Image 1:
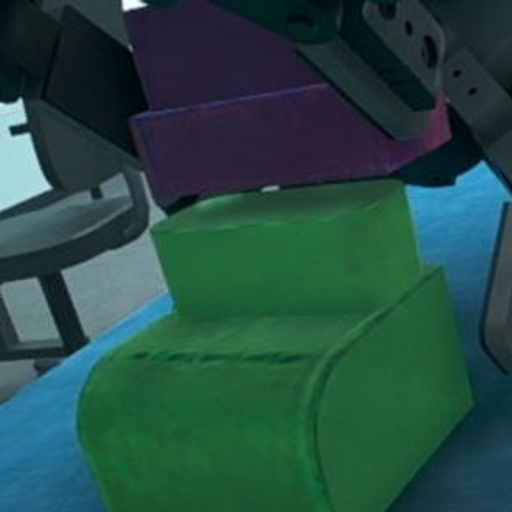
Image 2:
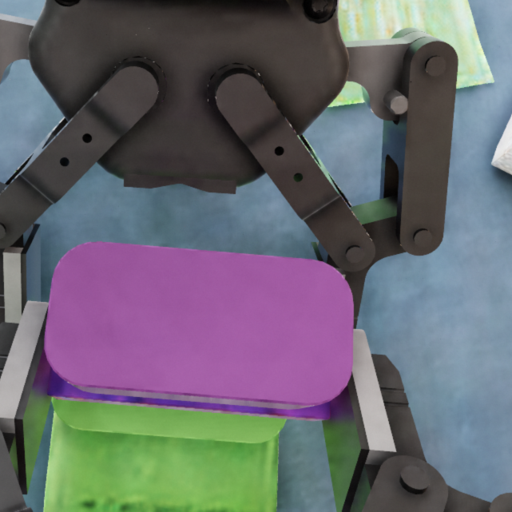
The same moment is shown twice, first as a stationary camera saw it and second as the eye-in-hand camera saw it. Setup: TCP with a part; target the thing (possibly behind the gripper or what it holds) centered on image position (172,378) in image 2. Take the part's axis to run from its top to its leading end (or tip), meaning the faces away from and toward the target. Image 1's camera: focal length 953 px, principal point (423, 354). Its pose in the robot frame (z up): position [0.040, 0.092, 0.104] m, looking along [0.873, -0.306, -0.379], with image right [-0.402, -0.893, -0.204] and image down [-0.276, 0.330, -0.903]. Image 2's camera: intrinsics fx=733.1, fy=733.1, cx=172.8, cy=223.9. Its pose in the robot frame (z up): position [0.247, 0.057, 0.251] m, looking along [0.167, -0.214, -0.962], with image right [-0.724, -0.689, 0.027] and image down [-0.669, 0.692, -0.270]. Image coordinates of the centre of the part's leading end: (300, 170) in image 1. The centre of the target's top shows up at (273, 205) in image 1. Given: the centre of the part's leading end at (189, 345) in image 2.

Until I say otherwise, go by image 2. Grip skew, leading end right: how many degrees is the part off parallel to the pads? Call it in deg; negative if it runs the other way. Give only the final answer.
0

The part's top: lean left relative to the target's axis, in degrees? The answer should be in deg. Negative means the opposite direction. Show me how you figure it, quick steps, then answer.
Leading end at (189, 345)
30 mm back along its center line: (196, 329)
If it were straight, that would be at (196, 330)
The difference has a component of 0.7 px left
At about 4.67 px/mm, that's 0.7 / 4.67 = 0.1 mm
Its top leans asin(0.1 / 30) = 0° that way
Final answer: 0

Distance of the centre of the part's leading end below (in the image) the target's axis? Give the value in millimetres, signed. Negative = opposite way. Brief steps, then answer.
Leading end at (189, 345), target at (172, 378)
Gap along the axis ≈ 5.4 mm
Pushed straight on, it lands at (188, 347)
Its miss has a component of 30.6 px up in the image
Scale that way ≈ 3.92 px/mm
Offset = 30.6 / 3.92 = 7.8 mm
Final answer: -7.8
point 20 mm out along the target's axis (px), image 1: (249, 117)
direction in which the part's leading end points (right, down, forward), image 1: [0.21, 0.90, 0.38]
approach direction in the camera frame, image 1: [0.20, 0.90, 0.38]
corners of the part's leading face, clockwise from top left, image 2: (71, 273), (317, 294), (314, 421), (55, 399)
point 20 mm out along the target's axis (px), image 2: (174, 372)
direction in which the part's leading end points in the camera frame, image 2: [-0.02, 0.27, 0.96]
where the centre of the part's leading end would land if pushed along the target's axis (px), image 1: (305, 193)
